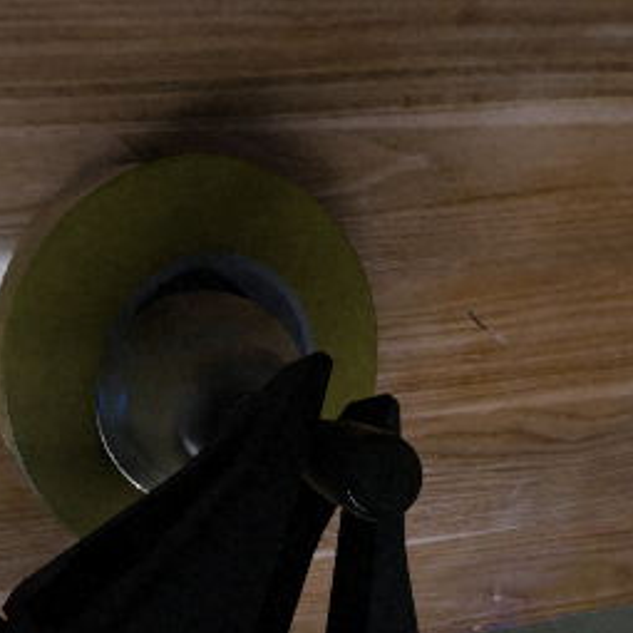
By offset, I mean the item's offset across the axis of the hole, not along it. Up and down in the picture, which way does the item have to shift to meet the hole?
Up
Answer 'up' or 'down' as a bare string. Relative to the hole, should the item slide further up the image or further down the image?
up
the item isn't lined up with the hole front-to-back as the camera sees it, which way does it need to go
back, away from the camera
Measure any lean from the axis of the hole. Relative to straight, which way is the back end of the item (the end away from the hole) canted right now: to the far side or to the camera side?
Camera side
